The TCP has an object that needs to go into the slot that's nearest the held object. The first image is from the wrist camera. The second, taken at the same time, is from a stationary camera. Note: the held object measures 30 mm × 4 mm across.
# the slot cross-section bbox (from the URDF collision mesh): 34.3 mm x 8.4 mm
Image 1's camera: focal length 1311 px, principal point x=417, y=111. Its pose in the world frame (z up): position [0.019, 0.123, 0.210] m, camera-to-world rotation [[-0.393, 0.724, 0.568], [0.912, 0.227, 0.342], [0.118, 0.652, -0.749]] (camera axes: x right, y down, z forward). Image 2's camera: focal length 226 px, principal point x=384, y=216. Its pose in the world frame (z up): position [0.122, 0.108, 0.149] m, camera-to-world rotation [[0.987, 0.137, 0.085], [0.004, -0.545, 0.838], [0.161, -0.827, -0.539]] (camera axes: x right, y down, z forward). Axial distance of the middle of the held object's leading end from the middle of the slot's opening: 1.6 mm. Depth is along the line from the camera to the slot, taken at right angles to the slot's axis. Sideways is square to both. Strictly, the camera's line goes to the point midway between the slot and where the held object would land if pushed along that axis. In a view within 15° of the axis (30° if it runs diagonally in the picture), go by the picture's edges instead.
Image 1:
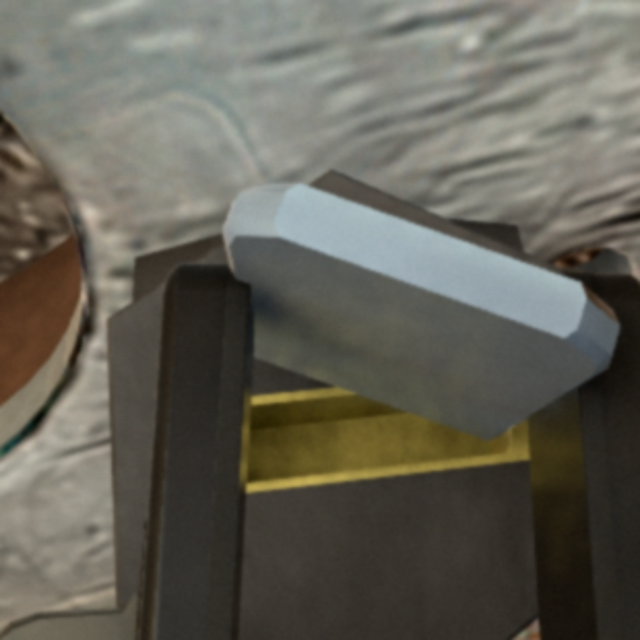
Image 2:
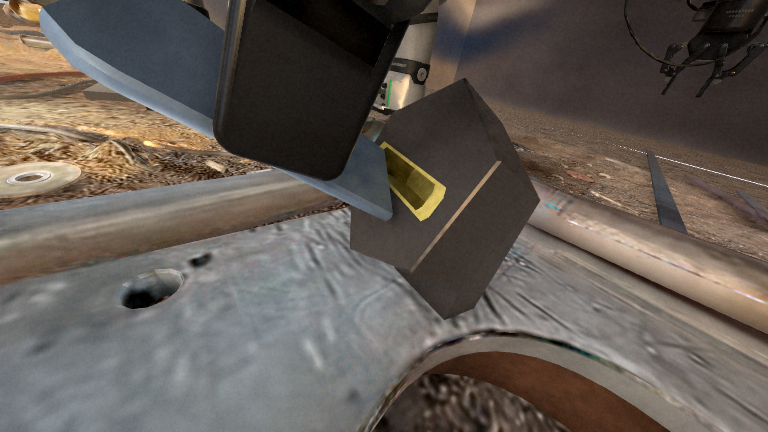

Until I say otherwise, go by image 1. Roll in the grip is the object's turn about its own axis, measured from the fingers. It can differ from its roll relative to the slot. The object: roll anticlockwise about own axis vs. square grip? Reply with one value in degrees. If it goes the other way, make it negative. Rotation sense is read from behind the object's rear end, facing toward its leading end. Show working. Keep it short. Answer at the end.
Across its leading end, its midline runs from x=251, y=337 to x=501, y=426
Square in the fingers, that would run from x=242, y=379 to x=507, y=384
So it's rolled about 18° clockwise
=> -18
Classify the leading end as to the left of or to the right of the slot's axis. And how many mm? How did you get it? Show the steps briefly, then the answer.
Leading end at x=376, y=381, slot at x=359, y=431
Gap along the axis ≈ 1.6 mm
Pushed straight in, it lands at x=375, y=384
Its miss has a component of 15.1 px to the right
Scale that way ≈ 8.84 px/mm
Offset = 15.1 / 8.84 = 1.7 mm
=> Right, 1.7 mm
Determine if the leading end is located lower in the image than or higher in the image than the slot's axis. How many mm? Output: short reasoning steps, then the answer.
Leading end at x=376, y=381, slot at x=359, y=431
Gap along the axis ≈ 1.6 mm
Pushed straight in, it lands at x=375, y=384
Its miss has a component of 47.1 px toward the top of the picture
Scale that way ≈ 8.94 px/mm
Offset = 47.1 / 8.94 = 5.3 mm
=> Higher, 5.3 mm
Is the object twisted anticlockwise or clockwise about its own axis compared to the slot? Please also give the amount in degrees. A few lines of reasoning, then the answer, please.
Across its leading end, its midline runs from x=251, y=337 to x=501, y=426
Matched to the slot, that would run from x=242, y=396 to x=506, y=367
So it's rolled about 25° clockwise
=> Clockwise, 25°
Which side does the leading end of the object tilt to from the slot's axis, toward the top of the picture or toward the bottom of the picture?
Up
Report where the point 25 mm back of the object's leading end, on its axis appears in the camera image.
x=391, y=347
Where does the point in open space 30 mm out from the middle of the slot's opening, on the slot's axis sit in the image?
x=375, y=378
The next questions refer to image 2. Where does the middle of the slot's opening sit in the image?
x=399, y=173
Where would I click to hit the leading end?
x=383, y=181
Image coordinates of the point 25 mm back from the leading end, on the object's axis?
x=314, y=138
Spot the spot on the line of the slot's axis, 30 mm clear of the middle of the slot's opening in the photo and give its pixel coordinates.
x=308, y=120
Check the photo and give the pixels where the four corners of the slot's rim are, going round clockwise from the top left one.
x=385, y=145, x=437, y=186, x=417, y=212, x=373, y=165
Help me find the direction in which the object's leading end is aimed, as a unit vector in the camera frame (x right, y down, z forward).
[0.71, 0.35, 0.60]
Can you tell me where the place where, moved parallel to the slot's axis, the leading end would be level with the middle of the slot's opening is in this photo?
x=387, y=183
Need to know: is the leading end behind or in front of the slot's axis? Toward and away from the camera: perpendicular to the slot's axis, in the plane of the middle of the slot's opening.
Behind
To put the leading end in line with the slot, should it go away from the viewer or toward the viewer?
Toward
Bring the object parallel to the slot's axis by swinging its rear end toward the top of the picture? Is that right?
No
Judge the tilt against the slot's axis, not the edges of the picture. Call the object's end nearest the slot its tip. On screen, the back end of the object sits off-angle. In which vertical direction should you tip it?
Down
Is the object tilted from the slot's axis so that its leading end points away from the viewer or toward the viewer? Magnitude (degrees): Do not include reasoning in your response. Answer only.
Away, 1°
